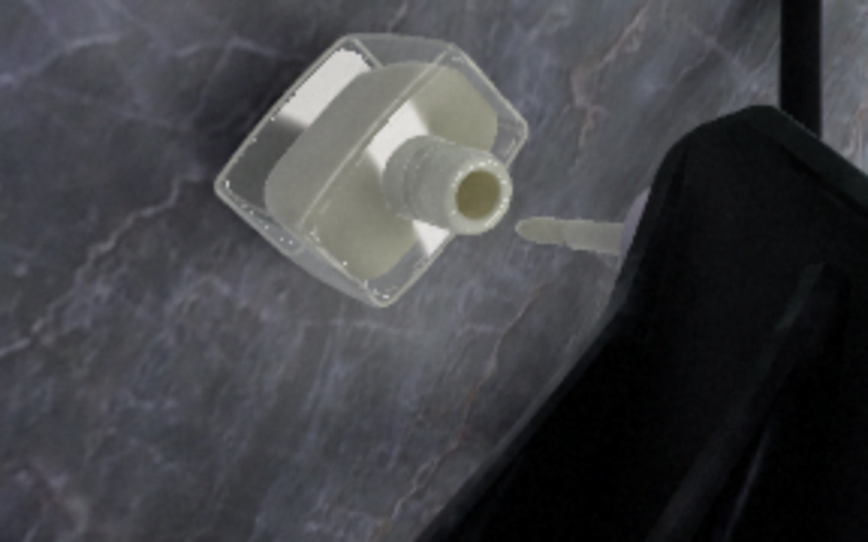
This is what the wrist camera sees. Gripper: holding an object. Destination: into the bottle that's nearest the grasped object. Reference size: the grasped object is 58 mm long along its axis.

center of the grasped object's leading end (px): (523, 227)
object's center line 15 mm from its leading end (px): (599, 236)
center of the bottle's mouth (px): (478, 195)
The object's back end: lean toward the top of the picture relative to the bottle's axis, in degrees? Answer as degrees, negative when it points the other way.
+6
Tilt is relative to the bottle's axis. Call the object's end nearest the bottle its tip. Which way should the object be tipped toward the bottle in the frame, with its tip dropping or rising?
rising
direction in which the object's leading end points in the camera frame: [-0.67, -0.10, 0.73]
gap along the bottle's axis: 7 mm
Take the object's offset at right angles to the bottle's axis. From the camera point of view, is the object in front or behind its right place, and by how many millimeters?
Behind, 3 mm
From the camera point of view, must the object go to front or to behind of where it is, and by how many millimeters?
To front, 3 mm
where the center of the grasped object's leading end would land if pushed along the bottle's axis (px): (490, 217)
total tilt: 6 deg
